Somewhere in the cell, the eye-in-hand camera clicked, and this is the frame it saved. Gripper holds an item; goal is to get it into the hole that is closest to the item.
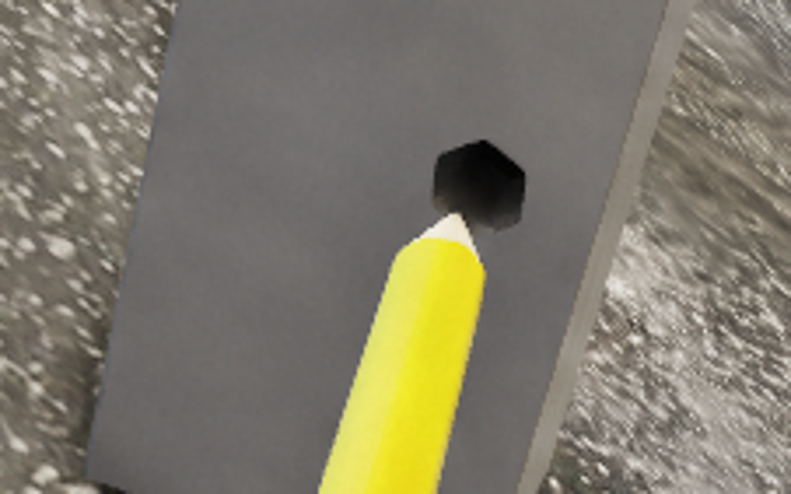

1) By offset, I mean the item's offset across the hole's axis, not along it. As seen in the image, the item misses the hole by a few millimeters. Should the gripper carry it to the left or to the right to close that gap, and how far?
To the left, 0.7 mm

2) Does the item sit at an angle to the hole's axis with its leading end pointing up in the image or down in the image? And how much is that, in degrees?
2° up

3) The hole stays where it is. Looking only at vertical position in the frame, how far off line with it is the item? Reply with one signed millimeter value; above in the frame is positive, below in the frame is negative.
+1.6 mm

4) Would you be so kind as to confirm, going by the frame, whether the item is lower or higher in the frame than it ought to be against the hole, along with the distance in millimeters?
Higher, 1.6 mm

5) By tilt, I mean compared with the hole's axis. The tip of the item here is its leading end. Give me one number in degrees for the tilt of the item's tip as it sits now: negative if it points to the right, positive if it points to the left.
+7°

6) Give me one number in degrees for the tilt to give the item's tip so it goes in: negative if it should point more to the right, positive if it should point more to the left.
-7°
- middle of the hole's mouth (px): (478, 189)
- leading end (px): (457, 212)
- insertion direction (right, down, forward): [0.21, -0.47, 0.86]
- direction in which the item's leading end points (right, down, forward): [0.08, -0.51, 0.86]
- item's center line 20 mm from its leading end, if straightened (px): (394, 300)
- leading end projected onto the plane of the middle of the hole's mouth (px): (486, 171)
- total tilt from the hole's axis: 8°
